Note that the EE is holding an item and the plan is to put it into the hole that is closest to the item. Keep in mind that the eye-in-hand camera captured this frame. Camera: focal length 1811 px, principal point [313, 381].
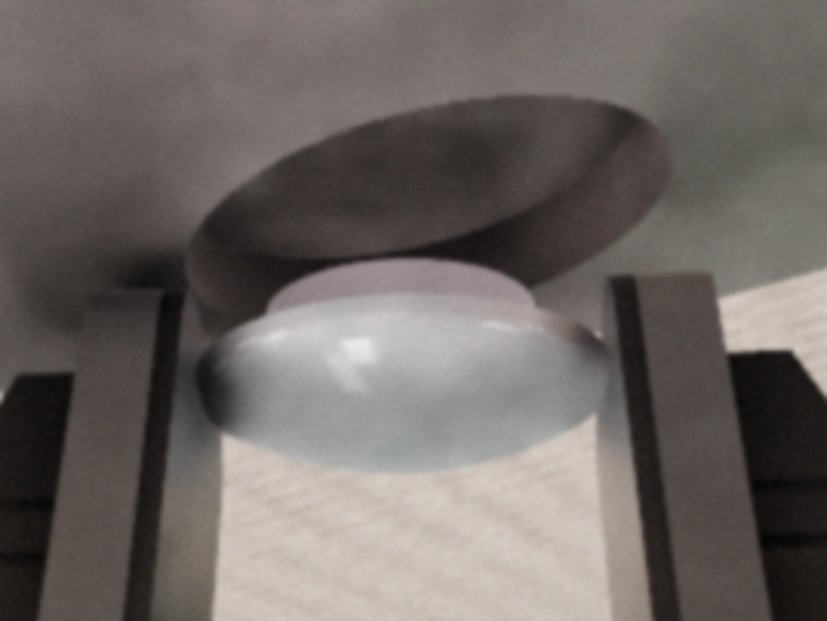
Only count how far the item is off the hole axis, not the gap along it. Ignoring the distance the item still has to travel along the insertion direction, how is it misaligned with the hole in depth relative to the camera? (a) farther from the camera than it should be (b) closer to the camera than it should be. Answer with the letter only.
a
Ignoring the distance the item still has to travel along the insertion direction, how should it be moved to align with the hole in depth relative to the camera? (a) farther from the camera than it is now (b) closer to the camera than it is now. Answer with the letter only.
b
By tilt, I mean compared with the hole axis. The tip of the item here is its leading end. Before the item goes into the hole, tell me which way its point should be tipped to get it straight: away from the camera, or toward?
Toward
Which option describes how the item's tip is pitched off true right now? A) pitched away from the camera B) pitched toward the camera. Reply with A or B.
A
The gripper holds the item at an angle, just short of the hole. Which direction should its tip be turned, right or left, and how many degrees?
Left, 11 degrees
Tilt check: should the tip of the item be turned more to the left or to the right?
left
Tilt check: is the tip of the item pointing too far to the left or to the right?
right
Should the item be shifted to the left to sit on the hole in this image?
No
